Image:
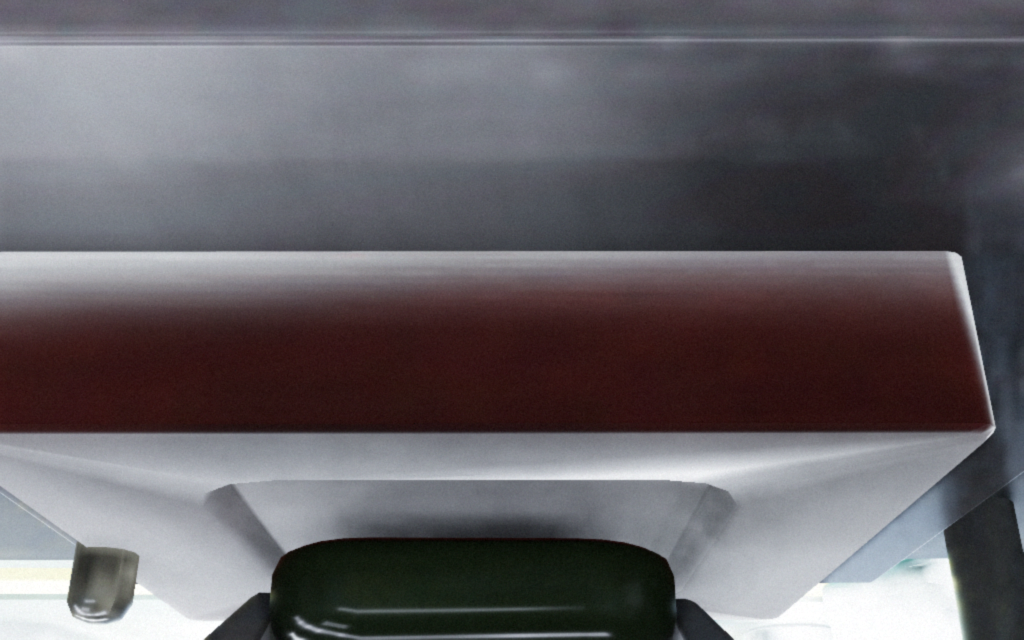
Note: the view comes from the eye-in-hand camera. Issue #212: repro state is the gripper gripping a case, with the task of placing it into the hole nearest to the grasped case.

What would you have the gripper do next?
Shift the case 6.2 mm toward the camera. Then push it straight in.
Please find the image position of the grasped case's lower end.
[477, 582]
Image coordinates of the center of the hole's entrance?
[475, 554]
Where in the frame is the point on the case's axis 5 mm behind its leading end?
[477, 629]
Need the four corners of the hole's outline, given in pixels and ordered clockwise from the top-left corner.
[179, 480], [754, 479], [672, 603], [291, 603]
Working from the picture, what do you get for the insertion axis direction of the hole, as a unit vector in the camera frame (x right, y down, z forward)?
[0.00, -0.90, 0.43]
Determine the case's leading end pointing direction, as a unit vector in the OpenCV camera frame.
[0.00, -0.91, 0.42]
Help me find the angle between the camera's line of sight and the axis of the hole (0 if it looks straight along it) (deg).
76.5
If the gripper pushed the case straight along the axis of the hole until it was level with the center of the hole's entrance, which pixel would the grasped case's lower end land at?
[477, 567]
